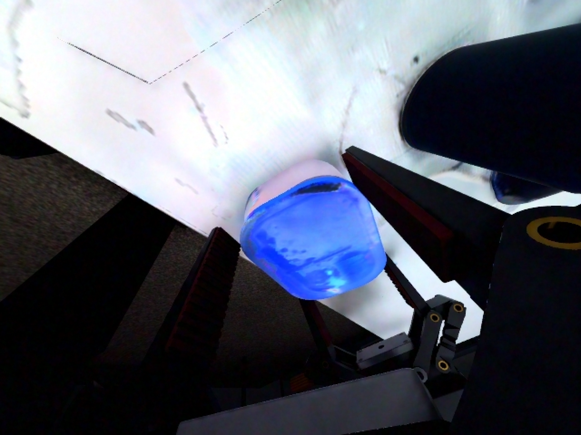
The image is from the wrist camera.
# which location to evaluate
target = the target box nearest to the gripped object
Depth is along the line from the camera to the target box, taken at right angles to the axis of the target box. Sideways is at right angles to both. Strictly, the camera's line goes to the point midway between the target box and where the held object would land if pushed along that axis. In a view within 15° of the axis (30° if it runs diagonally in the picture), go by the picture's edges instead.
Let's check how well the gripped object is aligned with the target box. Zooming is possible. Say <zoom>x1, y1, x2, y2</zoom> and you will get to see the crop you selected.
<zoom>210, 110, 470, 370</zoom>
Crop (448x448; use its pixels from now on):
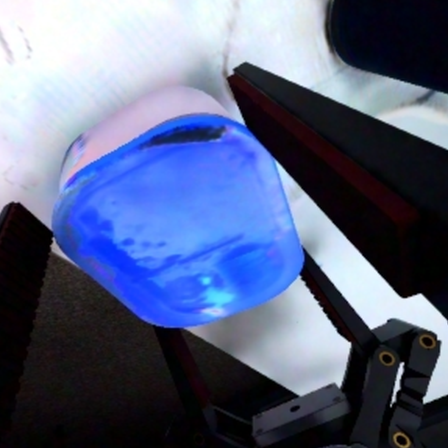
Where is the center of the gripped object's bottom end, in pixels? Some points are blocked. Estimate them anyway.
(189, 246)
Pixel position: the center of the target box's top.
(187, 238)
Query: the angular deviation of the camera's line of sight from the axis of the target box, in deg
50.2°
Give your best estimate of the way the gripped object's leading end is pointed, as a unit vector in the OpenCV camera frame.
[-0.10, -0.61, 0.79]
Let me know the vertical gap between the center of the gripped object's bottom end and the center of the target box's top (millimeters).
6 mm
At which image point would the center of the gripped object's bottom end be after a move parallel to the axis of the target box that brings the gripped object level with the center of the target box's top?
(186, 238)
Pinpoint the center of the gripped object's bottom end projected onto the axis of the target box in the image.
(191, 246)
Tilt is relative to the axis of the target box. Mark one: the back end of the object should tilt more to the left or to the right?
right
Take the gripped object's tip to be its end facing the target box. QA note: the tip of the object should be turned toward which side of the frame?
Left
